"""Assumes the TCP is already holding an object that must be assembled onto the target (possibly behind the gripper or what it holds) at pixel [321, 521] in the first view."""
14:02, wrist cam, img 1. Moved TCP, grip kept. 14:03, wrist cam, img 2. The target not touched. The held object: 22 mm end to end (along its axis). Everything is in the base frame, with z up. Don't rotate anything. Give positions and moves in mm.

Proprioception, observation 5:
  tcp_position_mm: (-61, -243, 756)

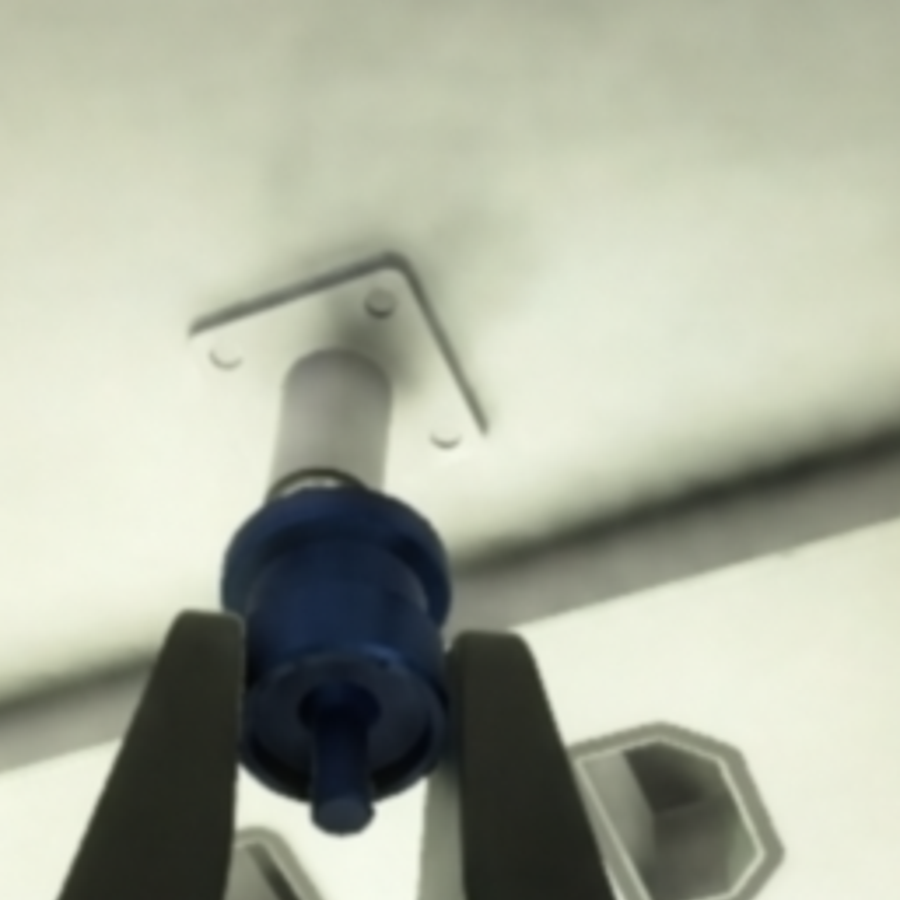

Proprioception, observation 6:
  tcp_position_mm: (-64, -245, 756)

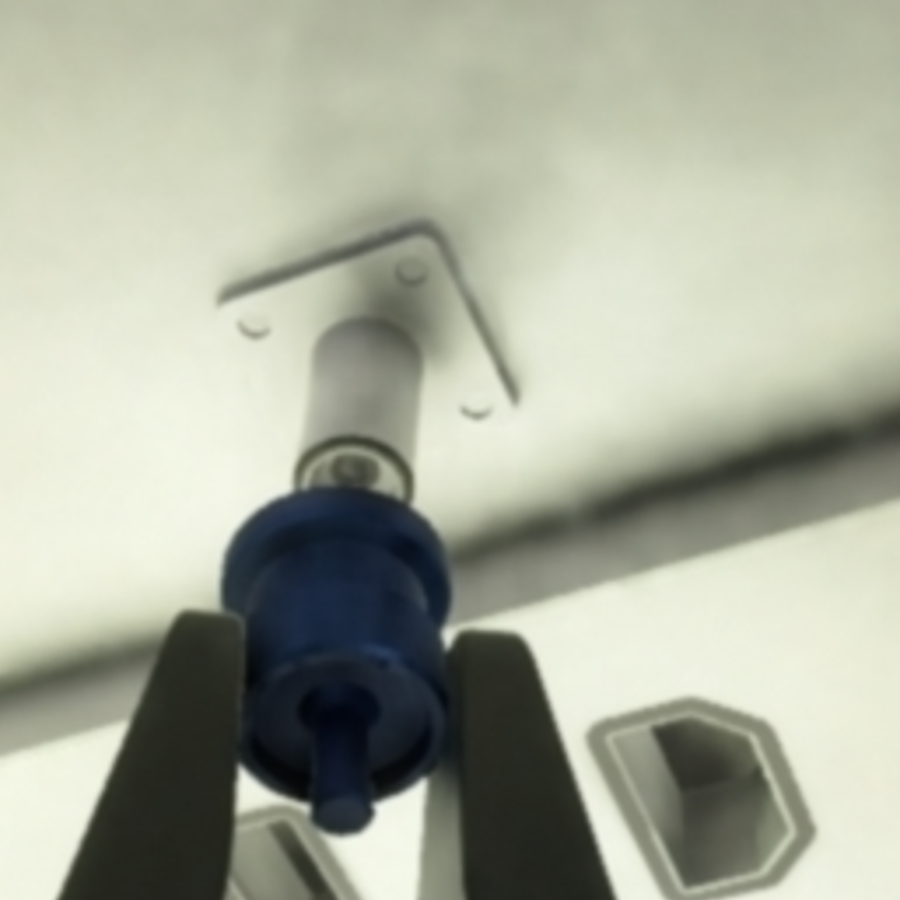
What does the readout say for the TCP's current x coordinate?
-64
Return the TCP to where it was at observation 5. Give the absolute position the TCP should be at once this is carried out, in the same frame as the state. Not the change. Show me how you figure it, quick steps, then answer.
Now at (-64, -245, 756)
Move by (3, 2, 0)
x: -64 + 3 = -61
y: -245 + 2 = -243
z: 756 + 0 = 756
Final answer: (-61, -243, 756)
